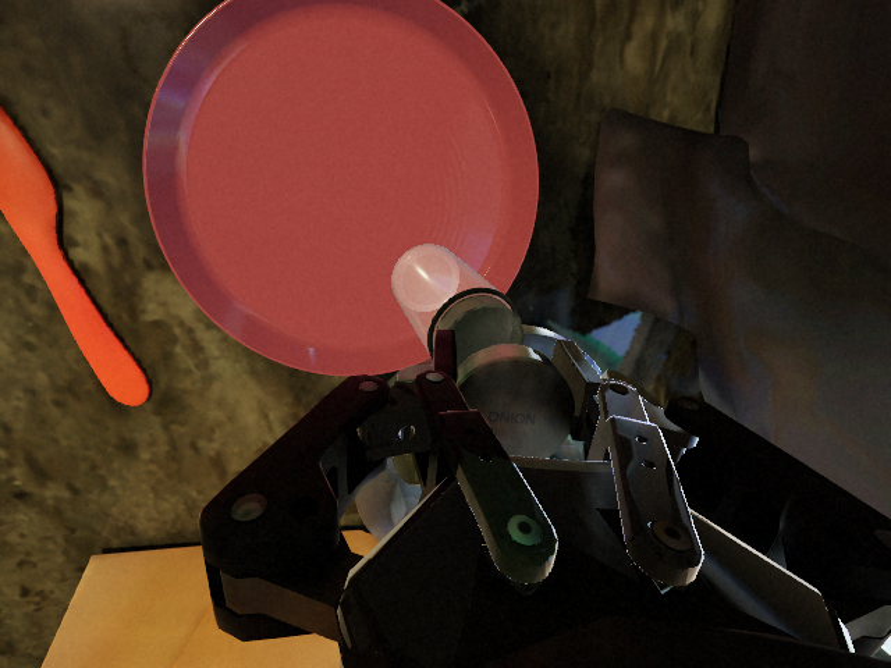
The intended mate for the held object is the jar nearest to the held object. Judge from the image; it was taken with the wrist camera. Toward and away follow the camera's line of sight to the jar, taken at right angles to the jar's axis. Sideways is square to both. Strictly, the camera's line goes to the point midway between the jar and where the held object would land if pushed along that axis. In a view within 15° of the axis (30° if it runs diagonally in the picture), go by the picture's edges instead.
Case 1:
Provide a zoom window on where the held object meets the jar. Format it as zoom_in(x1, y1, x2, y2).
zoom_in(380, 270, 600, 490)
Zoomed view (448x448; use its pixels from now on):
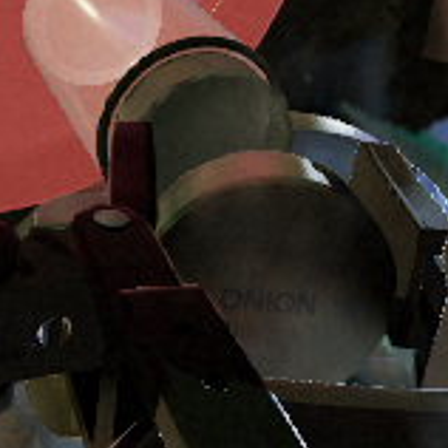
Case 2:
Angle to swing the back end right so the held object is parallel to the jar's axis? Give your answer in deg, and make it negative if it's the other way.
+8
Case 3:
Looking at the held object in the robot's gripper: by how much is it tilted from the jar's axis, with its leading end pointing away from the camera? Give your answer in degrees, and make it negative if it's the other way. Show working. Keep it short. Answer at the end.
Leading end at [255, 264]
10 mm back along its center line: [264, 292]
If it were straight, that would be at [280, 297]
The difference has a component of 11.9 px closer to the camera
At about 4.3 px/mm, that's 11.9 / 4.3 = 2.8 mm
Its back end leans asin(2.8 / 10) = 16° that way, so its leading end points farther from the camera
Final answer: +16
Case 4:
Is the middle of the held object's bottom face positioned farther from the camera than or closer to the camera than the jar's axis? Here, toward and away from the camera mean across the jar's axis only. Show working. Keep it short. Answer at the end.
Leading end at [255, 264], jar at [211, 152]
Gap along the axis ≈ 29.6 mm
Pushed straight on, it lands at [193, 185]
Its miss has a component of 13.9 px farther from the camera
Scale that way ≈ 3.92 px/mm
Offset = 13.9 / 3.92 = 3.5 mm
Final answer: Farther
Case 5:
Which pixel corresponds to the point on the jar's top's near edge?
[162, 91]
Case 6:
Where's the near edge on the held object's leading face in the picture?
[185, 173]
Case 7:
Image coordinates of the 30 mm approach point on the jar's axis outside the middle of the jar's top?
[278, 228]
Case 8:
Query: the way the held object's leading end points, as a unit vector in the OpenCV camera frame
[-0.03, -0.31, 0.95]
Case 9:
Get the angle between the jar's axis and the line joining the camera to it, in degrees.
36
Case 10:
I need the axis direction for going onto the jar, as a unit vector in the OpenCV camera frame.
[-0.31, -0.42, 0.85]
